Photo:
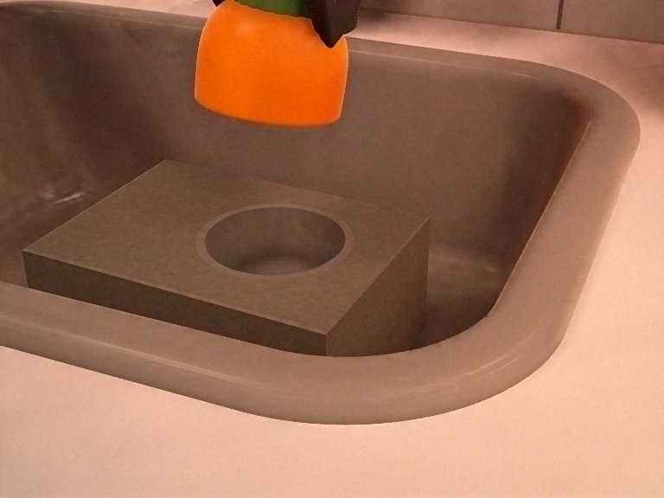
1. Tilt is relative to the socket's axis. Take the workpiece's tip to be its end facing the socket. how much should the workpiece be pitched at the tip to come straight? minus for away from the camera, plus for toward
-6°
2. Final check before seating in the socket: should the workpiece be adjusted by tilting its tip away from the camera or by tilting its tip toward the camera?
It should be adjusted by tilting its tip 6° away from the camera.
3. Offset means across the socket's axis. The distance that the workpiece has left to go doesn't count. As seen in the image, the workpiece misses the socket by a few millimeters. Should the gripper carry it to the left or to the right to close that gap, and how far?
To the right, 1 mm
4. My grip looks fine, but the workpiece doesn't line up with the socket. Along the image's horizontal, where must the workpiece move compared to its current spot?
To the right of it.
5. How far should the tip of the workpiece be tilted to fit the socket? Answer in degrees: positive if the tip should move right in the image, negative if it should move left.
+9°
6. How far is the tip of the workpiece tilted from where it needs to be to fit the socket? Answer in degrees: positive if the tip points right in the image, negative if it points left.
-9°
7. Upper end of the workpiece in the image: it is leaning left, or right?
right
